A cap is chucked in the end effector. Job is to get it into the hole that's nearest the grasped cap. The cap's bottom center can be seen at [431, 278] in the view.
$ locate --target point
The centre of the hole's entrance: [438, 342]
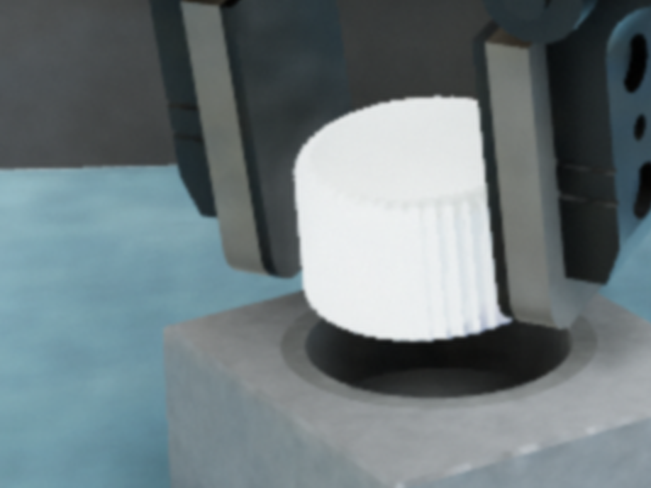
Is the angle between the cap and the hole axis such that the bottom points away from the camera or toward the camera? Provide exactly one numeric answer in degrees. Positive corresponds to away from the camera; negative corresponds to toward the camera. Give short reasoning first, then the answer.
If it were straight, the cap would be seen about 67° from end-on
It's seen about 61° from end-on
Its top leans 67 - 61 = 6° toward the camera, so its bottom points away from the camera
Answer: 6

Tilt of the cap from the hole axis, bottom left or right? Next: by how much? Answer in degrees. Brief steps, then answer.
Bottom at [431, 278]
10 mm back along its center line: [425, 202]
If it were straight, that would be at [430, 198]
The difference has a component of 5.3 px left
At about 8.72 px/mm, that's 5.3 / 8.72 = 0.6 mm
Its top leans asin(0.6 / 10) = 3° that way, so its bottom points right
Answer: Right, 3 degrees

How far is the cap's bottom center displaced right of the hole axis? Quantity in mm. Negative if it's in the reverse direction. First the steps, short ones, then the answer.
Bottom at [431, 278], hole at [438, 342]
Gap along the axis ≈ 4.8 mm
Pushed straight in, it lands at [432, 316]
Its miss has a component of 5.2 px left
Scale that way ≈ 8.66 px/mm
Offset = 5.2 / 8.66 = 0.6 mm
Answer: -0.6

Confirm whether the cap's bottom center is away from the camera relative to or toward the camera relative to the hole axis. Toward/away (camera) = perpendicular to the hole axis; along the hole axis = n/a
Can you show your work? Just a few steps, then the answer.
Bottom at [431, 278], hole at [438, 342]
Gap along the axis ≈ 4.8 mm
Pushed straight in, it lands at [432, 316]
Its miss has a component of 25.9 px away from the camera
Scale that way ≈ 3.47 px/mm
Offset = 25.9 / 3.47 = 7.5 mm
Answer: Away

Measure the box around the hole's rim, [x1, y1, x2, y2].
[304, 289, 572, 398]

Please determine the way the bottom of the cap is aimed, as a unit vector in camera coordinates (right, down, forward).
[0.12, 0.86, 0.49]

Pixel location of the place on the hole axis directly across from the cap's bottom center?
[437, 303]
